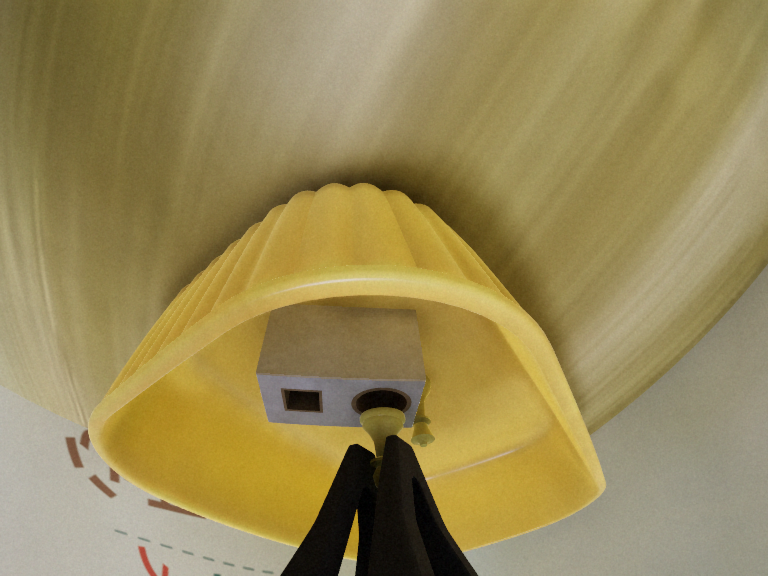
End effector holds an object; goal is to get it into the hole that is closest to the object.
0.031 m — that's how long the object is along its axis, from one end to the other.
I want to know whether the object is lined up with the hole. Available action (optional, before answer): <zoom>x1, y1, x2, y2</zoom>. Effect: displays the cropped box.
<zoom>330, 360, 440, 470</zoom>
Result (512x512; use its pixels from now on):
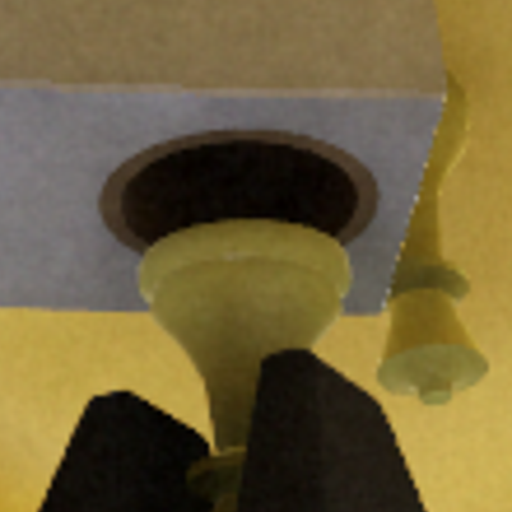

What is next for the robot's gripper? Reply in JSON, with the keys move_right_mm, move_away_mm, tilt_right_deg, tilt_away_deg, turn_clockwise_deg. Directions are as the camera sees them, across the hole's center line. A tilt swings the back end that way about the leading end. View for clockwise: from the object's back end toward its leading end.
{"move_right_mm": -0.1, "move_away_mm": -4.4, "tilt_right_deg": 0, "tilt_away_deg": -5, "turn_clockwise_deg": 0}

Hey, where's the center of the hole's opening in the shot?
(239, 205)

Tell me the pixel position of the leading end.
(243, 264)

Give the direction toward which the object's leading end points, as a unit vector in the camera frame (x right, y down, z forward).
[-0.05, -0.70, 0.72]

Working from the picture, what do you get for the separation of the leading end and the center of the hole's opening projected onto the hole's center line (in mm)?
2.9

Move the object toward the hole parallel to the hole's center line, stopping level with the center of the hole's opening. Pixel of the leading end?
(242, 234)
